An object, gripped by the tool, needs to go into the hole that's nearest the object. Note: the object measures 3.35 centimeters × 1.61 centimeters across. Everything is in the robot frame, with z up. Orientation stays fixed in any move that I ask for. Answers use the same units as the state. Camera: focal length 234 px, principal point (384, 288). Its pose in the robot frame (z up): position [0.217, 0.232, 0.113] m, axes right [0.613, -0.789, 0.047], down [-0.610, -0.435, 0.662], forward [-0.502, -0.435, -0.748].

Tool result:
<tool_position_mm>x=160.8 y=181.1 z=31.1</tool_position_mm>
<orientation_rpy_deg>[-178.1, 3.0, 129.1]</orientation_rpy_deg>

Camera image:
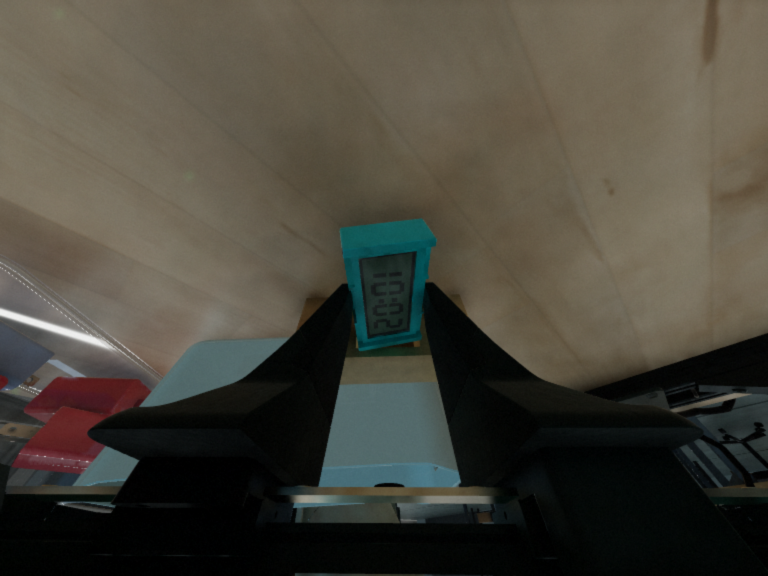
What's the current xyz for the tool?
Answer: x=160.8 y=181.1 z=31.1
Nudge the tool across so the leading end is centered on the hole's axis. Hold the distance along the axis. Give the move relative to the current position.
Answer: x=0.0 y=0.0 z=-0.9
